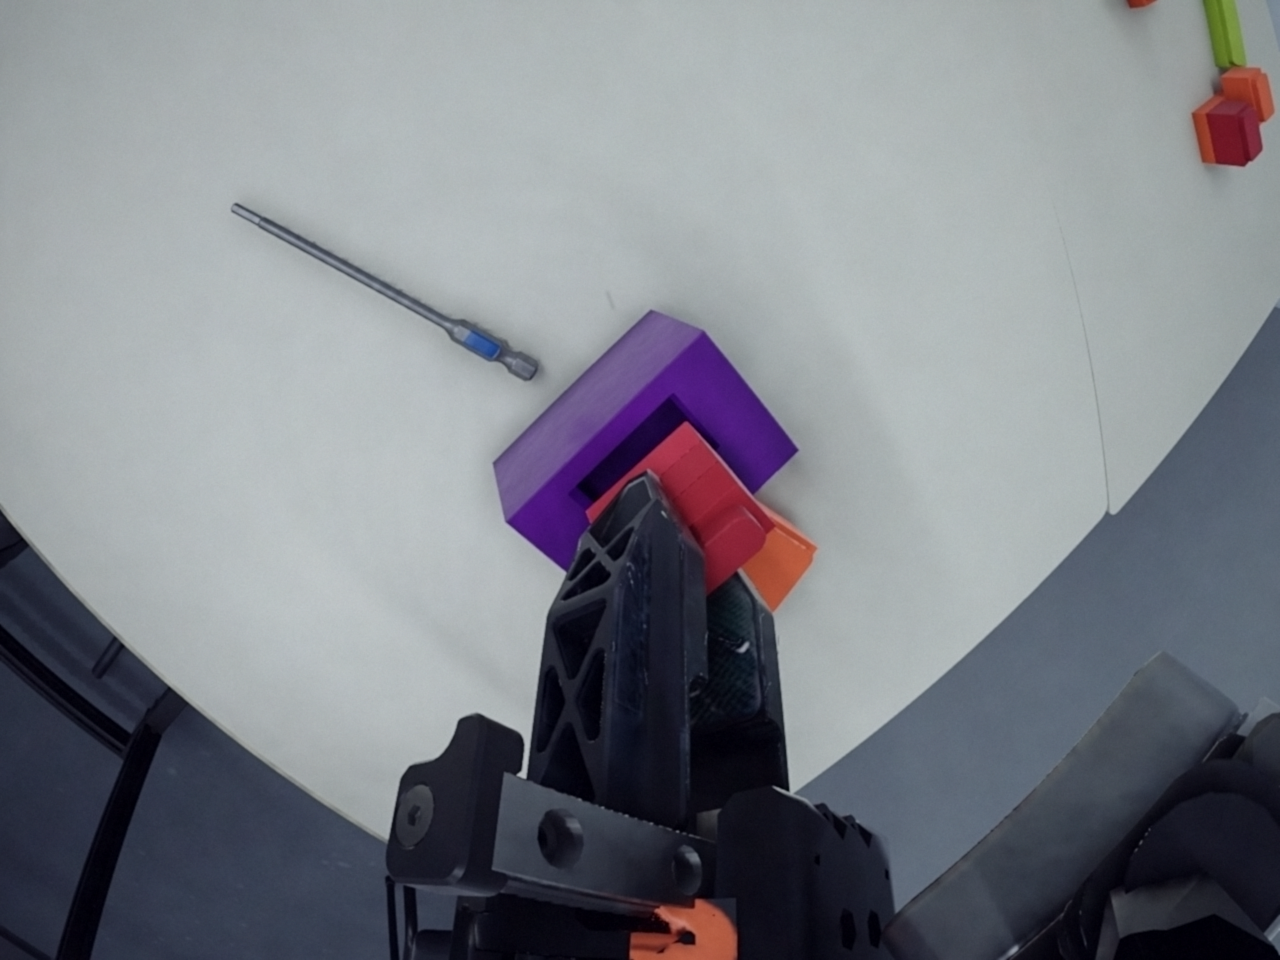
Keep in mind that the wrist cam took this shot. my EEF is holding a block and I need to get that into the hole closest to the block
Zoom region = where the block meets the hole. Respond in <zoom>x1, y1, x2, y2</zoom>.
<zoom>540, 320, 840, 620</zoom>
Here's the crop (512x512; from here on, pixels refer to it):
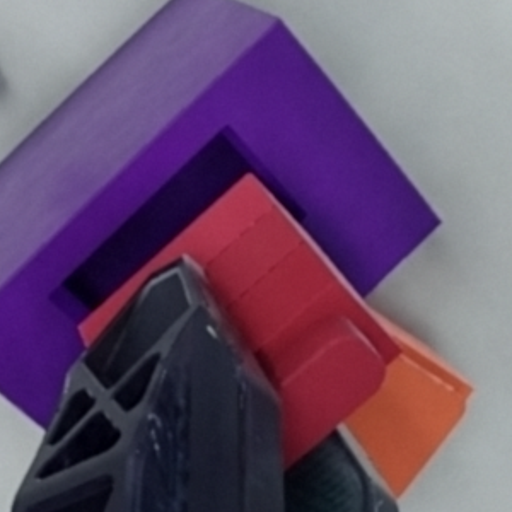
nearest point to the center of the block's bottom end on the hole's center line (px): (200, 278)
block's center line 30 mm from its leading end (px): (275, 412)
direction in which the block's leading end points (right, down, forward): [-0.28, -0.49, 0.82]
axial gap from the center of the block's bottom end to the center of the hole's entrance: 9.3 mm
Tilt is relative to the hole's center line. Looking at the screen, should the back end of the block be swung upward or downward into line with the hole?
upward
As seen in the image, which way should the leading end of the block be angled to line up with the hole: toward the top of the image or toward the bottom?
bottom
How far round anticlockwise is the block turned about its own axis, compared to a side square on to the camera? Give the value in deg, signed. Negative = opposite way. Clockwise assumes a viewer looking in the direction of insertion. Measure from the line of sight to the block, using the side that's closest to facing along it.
+13
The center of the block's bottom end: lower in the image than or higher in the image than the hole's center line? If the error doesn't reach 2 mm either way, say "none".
none
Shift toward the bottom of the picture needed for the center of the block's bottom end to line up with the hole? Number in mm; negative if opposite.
-0.6
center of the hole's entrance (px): (180, 254)
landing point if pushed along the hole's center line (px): (177, 258)
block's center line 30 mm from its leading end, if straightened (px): (277, 381)
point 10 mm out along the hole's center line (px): (201, 280)
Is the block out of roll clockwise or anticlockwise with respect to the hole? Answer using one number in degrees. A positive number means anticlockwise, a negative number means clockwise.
+1
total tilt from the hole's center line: 8°
